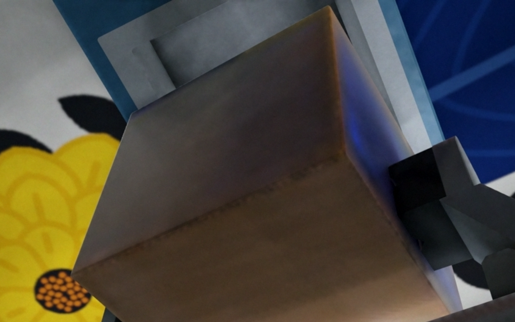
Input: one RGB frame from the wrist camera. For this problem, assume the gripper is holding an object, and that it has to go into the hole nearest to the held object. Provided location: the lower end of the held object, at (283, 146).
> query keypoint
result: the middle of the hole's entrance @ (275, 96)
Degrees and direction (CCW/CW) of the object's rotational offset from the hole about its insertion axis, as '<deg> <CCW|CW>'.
7.1 CCW
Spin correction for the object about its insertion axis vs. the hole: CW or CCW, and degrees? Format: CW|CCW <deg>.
CW 7.1
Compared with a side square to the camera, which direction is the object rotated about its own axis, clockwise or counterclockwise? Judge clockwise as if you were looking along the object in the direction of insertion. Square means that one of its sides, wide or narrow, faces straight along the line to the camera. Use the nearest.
counterclockwise
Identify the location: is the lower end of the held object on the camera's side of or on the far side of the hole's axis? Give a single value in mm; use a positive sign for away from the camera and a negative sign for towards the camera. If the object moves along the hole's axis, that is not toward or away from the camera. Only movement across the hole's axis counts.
8.7
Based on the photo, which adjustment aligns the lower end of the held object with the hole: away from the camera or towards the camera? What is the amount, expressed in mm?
towards, 8.7 mm
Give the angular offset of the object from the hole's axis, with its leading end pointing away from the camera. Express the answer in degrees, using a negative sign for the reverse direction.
-10.8
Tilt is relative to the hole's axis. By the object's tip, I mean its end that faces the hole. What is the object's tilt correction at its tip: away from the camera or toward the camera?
The tip needs 10.8° away from the camera.
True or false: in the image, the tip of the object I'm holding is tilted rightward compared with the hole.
True
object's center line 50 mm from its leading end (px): (280, 287)
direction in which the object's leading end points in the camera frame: [0.05, -0.63, 0.78]
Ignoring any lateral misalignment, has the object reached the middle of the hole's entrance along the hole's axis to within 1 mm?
no
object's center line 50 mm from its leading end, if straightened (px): (315, 241)
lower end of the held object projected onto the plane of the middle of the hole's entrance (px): (276, 126)
